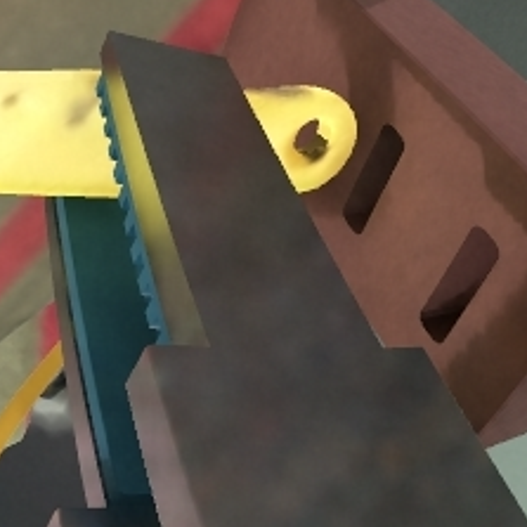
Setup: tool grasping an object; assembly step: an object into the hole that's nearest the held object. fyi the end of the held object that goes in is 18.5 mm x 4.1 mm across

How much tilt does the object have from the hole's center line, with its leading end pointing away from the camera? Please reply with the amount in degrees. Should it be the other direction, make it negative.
5.3

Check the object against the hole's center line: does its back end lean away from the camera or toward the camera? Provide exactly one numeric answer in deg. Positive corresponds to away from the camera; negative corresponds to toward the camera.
-5.3

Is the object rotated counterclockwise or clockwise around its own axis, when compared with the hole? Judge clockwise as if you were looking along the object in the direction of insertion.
Counterclockwise

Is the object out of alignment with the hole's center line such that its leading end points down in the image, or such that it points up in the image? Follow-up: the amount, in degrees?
Up, 0.7°

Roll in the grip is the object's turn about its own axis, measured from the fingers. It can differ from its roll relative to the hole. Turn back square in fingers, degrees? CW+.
+13.1°

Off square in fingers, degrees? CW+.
-13.1°
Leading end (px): (349, 142)
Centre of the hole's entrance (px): (372, 180)
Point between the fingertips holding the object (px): (131, 138)
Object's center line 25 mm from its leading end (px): (225, 141)
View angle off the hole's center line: 51.0°
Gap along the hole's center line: 4.9 mm
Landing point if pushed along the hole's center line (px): (371, 142)
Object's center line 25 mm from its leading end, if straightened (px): (218, 139)
